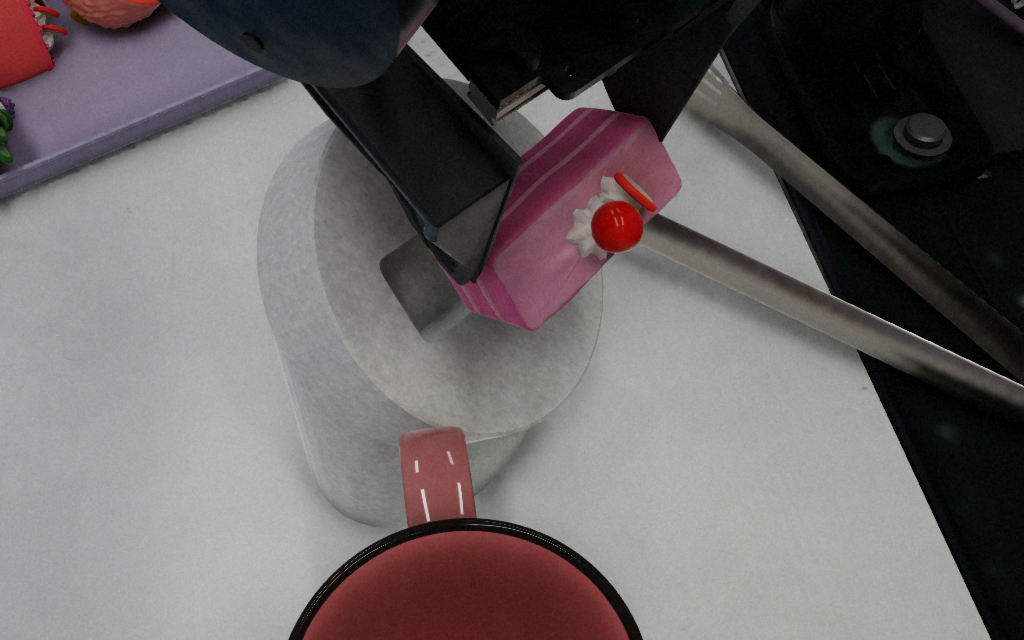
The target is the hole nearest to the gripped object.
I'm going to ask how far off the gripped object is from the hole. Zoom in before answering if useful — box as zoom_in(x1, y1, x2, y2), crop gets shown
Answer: zoom_in(240, 0, 690, 450)
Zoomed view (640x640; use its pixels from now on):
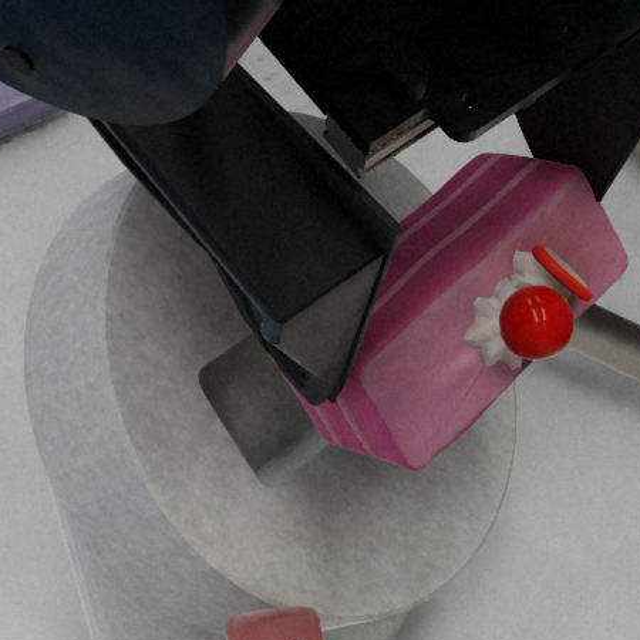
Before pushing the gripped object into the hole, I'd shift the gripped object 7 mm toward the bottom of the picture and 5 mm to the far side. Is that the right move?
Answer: Not yet. Swing the gripped object's tail end 18 deg toward the top of the picture and 13 deg to the far side, pivoting on its leading end. Turn it 10 deg clockwise, as seen from its tail end. Then make that move, and slide it straight in.
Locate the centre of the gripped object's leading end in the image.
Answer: [406, 292]
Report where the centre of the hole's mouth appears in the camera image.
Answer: [329, 360]
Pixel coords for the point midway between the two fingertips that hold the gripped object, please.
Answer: [412, 258]
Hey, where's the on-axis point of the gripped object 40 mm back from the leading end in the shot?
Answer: [527, 312]
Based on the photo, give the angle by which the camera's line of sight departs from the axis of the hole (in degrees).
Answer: 41 deg
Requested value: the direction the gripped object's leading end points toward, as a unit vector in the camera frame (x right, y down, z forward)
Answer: [-0.57, -0.17, 0.80]
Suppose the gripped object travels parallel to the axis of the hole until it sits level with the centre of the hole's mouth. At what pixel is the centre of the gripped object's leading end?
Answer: [300, 336]
